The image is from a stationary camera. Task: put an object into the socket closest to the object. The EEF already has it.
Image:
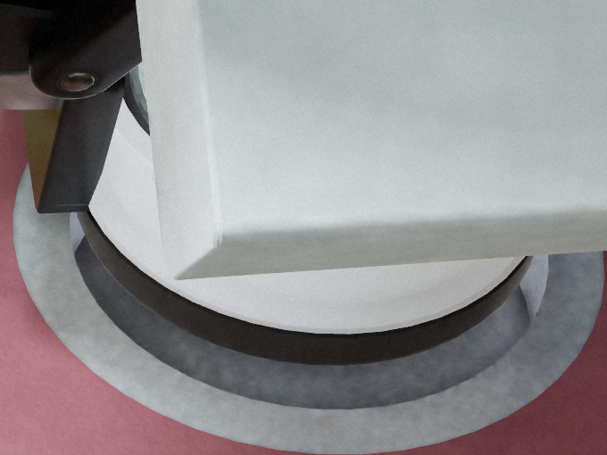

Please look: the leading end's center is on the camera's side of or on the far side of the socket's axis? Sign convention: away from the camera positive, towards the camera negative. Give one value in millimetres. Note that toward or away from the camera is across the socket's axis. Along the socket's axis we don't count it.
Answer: 4
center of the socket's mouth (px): (310,232)
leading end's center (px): (305,200)
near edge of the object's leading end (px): (280,365)
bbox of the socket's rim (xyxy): [70, 77, 548, 409]
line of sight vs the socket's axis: 47°
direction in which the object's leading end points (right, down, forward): [-0.10, 0.76, 0.65]
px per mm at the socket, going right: 6.6
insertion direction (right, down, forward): [-0.09, 0.75, 0.65]
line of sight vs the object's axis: 48°
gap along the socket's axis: 3 mm
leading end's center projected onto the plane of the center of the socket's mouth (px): (302,215)
